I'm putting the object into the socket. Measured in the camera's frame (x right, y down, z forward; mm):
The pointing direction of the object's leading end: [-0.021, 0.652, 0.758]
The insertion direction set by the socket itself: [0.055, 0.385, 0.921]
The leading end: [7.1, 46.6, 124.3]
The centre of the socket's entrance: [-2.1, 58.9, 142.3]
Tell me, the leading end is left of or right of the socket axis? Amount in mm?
Right, 10.3 mm

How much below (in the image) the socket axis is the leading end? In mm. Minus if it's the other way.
-4.4

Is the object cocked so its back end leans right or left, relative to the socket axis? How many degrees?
Right, 4 deg

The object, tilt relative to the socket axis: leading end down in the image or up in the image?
Down
